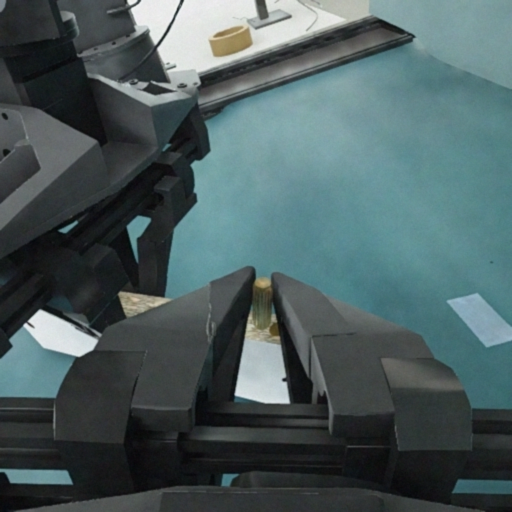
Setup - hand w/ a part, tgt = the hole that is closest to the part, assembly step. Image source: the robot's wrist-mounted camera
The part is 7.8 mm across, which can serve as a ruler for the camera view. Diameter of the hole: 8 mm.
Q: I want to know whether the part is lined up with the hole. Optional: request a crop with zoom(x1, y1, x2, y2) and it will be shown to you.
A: zoom(190, 270, 300, 380)
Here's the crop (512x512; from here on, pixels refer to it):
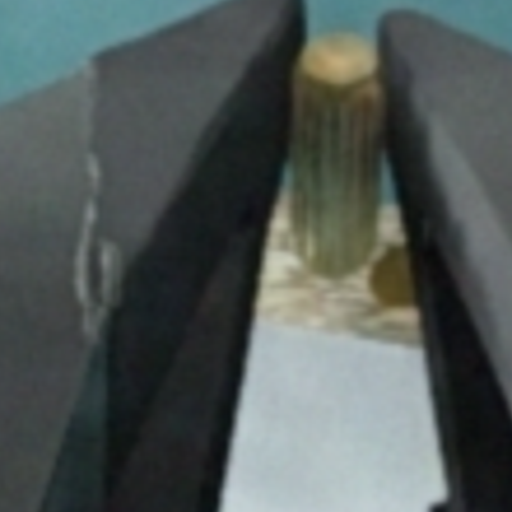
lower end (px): (332, 256)
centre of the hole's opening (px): (410, 275)
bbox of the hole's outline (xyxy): [367, 241, 453, 310]
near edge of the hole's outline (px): (422, 306)
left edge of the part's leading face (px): (293, 263)
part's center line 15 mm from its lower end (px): (337, 139)
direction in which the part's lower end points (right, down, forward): [-0.02, 0.76, 0.65]
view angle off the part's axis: 40 degrees
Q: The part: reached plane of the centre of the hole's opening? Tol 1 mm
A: no
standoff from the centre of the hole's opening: 6 mm
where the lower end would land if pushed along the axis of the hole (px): (350, 301)
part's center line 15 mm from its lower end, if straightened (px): (288, 139)
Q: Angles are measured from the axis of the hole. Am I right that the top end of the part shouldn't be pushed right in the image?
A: Yes
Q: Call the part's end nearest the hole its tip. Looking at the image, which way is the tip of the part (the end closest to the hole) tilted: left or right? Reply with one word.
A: left
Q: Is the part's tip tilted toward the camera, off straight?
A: No.
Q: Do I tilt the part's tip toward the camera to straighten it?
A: Yes.
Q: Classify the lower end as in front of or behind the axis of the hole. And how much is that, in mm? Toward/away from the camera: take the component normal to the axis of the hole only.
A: 0 mm
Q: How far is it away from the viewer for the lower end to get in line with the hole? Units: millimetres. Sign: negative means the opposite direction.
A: 0
